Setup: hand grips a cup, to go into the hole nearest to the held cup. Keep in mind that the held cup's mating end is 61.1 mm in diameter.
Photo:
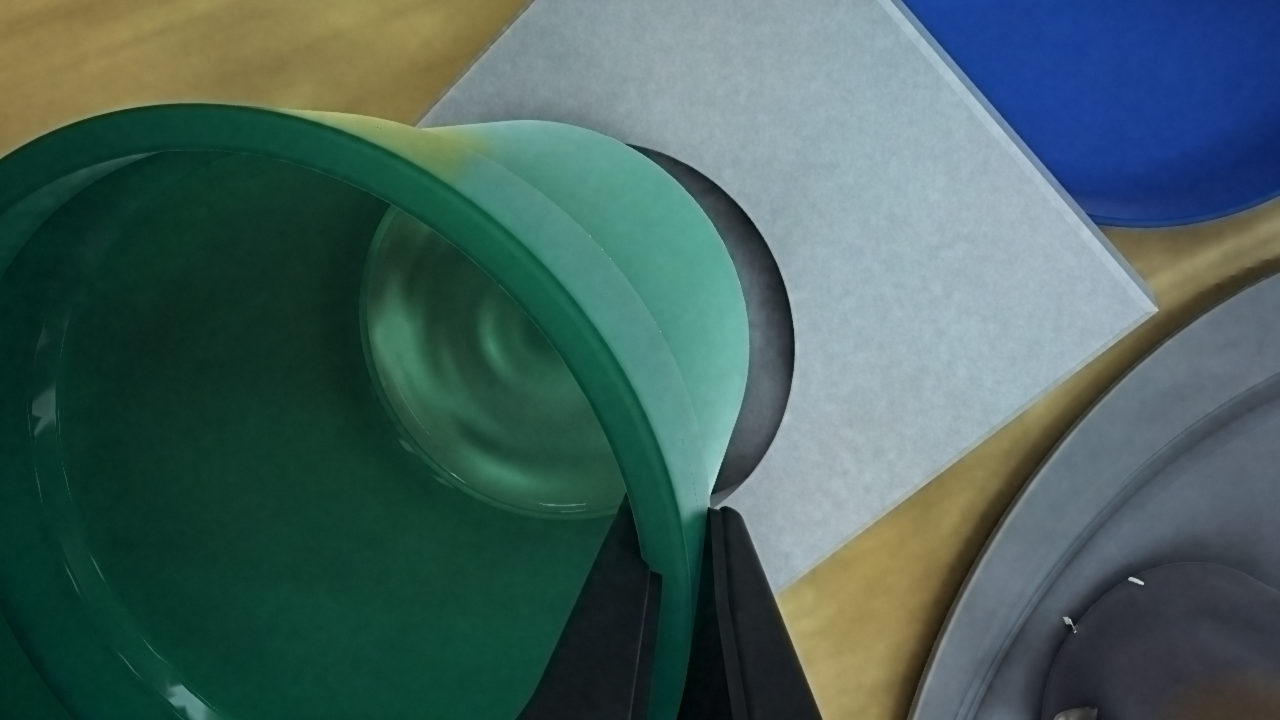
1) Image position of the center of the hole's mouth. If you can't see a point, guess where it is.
[599, 343]
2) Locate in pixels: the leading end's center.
[547, 329]
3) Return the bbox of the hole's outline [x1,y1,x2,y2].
[422, 142, 793, 536]
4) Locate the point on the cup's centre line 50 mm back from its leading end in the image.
[393, 447]
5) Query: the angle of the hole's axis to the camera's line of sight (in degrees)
23°
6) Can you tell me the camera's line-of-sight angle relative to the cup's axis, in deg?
24°
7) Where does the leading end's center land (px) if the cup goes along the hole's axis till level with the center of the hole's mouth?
[602, 313]
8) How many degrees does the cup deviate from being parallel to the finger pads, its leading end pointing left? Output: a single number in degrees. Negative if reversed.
-13
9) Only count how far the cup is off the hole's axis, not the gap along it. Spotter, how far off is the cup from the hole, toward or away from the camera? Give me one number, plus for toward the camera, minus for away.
+2.1 mm
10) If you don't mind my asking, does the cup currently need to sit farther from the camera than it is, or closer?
farther
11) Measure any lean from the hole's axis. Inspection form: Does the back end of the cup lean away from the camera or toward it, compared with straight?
The back end leans 2° toward the camera.
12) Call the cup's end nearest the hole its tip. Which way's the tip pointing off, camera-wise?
Away from the camera.
